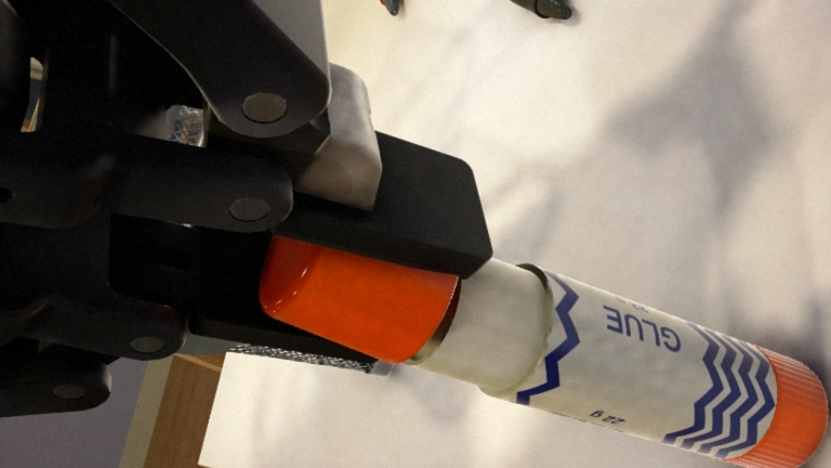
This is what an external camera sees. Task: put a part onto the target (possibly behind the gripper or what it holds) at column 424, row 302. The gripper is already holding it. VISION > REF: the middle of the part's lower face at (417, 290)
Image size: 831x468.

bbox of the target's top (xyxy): [391, 240, 461, 366]
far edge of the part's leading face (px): (387, 281)
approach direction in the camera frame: [0.84, 0.30, 0.45]
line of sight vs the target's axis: 61 deg
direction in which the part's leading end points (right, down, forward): [0.83, 0.38, 0.40]
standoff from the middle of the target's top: 4.7 mm
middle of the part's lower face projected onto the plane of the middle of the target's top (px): (439, 297)

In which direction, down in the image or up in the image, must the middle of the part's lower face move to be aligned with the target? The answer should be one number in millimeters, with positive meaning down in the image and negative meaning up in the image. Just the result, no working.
1.6

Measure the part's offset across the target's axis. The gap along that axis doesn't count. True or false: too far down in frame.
False

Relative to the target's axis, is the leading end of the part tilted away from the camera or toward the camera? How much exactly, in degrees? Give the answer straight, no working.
toward, 3 deg

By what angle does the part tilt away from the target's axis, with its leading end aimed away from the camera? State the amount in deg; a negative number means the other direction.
-3

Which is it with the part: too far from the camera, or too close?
Too close to the camera, 4.7 mm.
